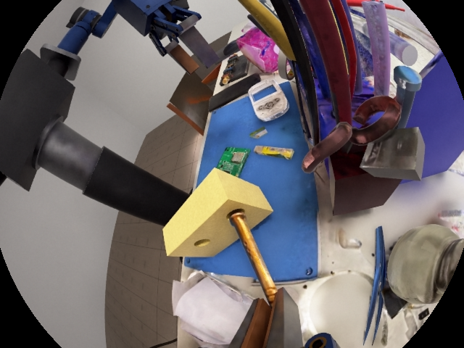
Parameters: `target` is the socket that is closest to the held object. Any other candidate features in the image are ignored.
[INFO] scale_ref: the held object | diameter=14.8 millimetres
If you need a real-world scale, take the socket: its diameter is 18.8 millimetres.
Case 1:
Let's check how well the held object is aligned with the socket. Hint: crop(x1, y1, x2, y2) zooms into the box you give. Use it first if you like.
crop(180, 180, 280, 280)
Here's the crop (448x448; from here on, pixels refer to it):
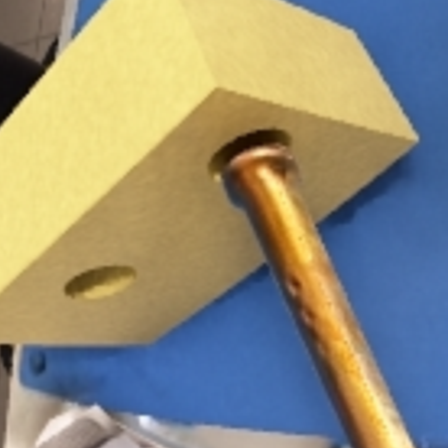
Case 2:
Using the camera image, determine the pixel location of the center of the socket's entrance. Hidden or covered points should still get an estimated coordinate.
(250, 156)
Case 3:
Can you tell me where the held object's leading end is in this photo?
(254, 162)
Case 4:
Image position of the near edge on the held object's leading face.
(246, 144)
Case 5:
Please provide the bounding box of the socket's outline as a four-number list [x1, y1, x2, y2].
[206, 128, 292, 181]
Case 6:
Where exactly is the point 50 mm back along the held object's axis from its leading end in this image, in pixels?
(357, 394)
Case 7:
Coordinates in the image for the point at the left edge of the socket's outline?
(207, 174)
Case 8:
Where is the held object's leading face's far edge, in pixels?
(262, 178)
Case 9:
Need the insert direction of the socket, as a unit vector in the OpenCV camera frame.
[-0.34, -0.67, 0.66]
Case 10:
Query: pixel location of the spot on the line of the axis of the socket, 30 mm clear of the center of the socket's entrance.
(306, 281)
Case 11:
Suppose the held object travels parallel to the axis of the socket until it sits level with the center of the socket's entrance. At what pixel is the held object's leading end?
(245, 140)
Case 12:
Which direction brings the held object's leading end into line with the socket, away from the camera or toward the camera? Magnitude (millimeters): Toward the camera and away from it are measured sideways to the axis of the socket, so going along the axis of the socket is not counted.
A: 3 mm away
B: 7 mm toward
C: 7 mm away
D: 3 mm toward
C
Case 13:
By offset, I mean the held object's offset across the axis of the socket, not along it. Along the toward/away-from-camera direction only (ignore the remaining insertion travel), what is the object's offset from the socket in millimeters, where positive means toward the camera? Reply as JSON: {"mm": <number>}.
{"mm": 7}
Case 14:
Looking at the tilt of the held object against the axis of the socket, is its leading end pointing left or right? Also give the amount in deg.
right, 1°
